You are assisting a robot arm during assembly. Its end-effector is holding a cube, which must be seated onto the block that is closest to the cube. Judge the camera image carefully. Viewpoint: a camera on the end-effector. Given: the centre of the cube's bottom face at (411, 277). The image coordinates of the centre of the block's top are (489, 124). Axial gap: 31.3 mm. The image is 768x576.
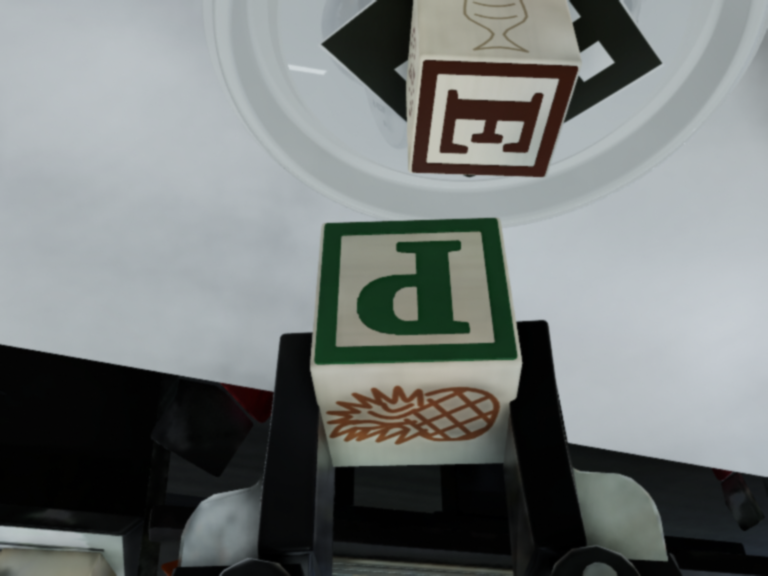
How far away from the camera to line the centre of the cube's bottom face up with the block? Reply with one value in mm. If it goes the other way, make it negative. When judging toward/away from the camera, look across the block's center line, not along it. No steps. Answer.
-6.1
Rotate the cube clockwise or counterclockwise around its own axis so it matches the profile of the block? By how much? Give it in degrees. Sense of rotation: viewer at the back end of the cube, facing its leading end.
clockwise, 5 degrees
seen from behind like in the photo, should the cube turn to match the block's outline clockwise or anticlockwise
clockwise
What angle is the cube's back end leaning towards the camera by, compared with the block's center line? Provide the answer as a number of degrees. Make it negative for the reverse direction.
5
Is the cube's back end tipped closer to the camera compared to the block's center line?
yes
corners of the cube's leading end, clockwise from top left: (320, 219), (500, 214), (489, 326), (336, 330)
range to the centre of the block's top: 14.9 cm
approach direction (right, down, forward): [0.00, -0.81, 0.59]
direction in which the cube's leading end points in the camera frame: [0.00, -0.75, 0.66]
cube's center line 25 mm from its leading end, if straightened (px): (415, 403)
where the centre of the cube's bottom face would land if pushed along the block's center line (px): (408, 154)
